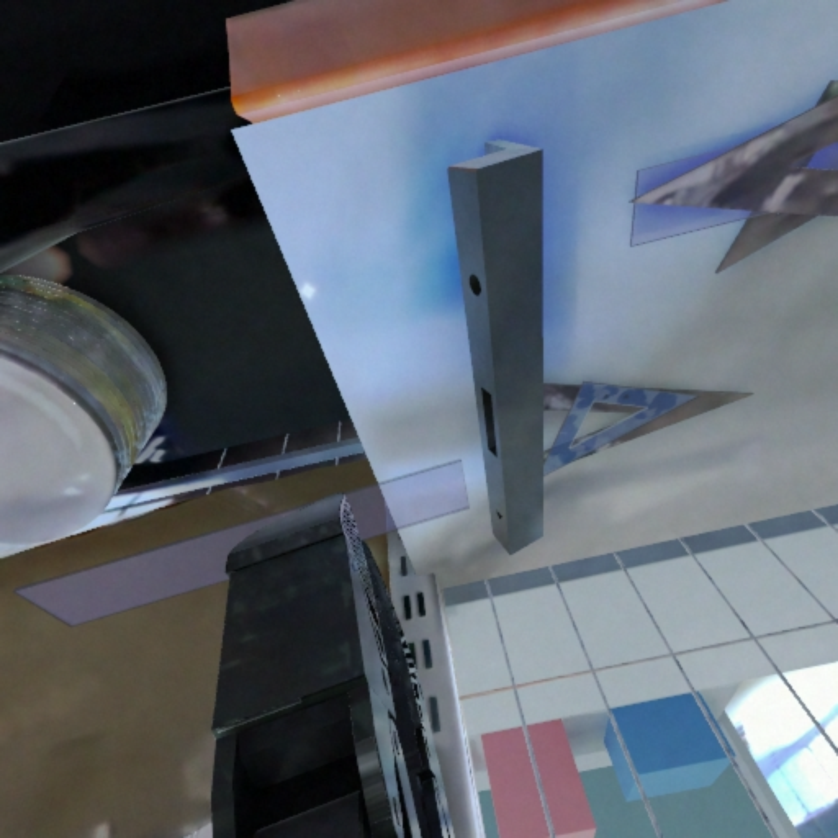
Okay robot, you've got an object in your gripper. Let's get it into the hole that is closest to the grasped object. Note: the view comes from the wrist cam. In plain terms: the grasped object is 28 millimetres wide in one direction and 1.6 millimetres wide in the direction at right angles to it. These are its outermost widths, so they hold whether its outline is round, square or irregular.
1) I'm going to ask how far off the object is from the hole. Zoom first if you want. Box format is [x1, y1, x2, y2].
[310, 310, 610, 610]
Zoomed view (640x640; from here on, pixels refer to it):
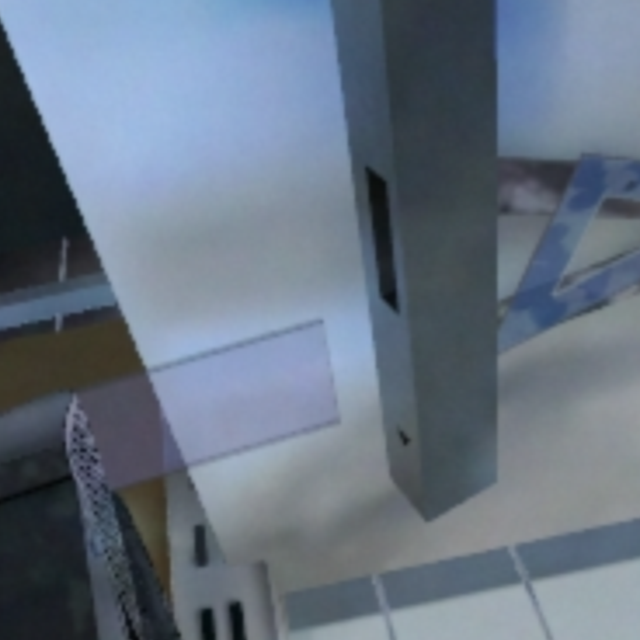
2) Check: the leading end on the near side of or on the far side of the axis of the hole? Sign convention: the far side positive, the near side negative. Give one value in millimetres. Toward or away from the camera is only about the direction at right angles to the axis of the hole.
-2.3
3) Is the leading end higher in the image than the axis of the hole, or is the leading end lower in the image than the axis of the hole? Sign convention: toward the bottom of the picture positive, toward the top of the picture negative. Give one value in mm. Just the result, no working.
17.0
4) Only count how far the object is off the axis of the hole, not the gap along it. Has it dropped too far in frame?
Yes
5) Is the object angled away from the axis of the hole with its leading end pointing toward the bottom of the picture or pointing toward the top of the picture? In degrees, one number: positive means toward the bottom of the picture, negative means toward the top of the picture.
10.1
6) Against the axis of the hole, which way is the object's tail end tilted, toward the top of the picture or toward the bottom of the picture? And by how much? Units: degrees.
10.1° up
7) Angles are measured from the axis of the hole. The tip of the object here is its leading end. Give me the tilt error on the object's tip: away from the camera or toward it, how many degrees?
Toward the camera, 10.0°
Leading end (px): (331, 373)
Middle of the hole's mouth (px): (383, 243)
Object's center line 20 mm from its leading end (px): (224, 405)
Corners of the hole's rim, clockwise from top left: (365, 164), (386, 181), (399, 316), (380, 297)
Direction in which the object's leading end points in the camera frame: [0.96, -0.27, 0.05]
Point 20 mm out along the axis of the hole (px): (292, 287)
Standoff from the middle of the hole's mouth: 21.4 mm
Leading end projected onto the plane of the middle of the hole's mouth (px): (429, 322)
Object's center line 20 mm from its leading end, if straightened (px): (233, 424)
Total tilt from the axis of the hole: 14.2°
